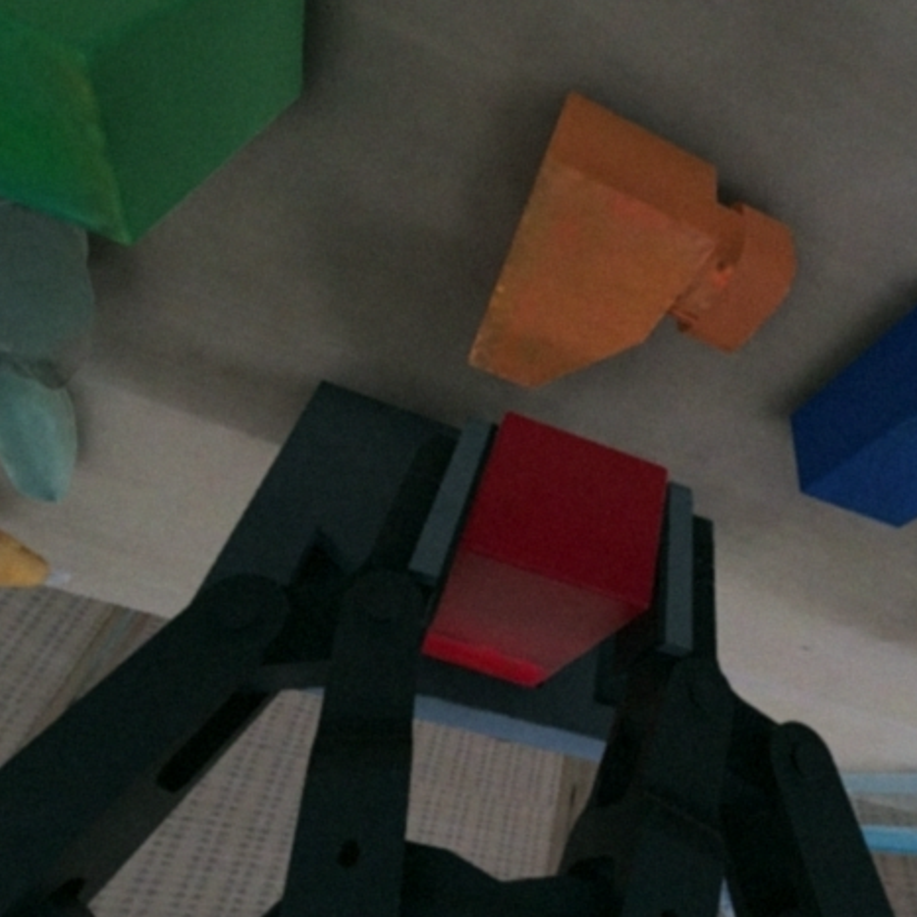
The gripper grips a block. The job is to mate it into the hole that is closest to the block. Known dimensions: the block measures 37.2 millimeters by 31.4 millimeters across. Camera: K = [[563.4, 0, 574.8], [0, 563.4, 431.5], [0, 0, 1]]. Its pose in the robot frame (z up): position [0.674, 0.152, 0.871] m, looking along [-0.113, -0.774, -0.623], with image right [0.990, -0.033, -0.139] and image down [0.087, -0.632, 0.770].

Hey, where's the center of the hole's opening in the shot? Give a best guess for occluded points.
(496, 621)
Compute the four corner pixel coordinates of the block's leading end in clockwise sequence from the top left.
(453, 560), (556, 593), (533, 688), (419, 654)
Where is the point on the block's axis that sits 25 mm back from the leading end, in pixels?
(507, 600)
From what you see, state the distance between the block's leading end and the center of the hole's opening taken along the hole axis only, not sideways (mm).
2.5
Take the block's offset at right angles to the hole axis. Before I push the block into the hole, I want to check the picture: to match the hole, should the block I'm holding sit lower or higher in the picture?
higher
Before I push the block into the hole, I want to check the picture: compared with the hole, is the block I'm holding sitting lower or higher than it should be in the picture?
lower
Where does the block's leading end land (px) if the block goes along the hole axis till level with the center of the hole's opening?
(490, 624)
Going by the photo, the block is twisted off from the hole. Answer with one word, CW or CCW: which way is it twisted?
CW
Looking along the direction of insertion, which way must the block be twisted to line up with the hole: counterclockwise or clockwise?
counterclockwise
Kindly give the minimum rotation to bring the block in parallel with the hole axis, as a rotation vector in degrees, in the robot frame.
[-3, 1, -5]
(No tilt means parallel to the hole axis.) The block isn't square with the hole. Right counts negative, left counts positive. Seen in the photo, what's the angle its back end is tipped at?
6°
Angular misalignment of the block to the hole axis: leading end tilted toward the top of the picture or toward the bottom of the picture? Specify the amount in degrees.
3 deg up
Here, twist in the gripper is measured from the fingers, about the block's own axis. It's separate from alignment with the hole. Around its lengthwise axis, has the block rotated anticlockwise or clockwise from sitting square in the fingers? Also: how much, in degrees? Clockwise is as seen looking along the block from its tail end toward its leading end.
2 deg clockwise
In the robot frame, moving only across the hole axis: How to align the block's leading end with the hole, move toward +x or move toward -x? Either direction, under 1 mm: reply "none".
+x
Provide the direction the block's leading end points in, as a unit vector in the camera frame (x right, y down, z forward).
[-0.29, 0.52, 0.80]
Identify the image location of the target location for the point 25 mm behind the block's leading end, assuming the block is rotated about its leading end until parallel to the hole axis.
(515, 597)
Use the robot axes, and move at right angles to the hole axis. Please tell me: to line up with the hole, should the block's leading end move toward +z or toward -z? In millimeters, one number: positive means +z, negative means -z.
-1.3
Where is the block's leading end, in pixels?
(492, 622)
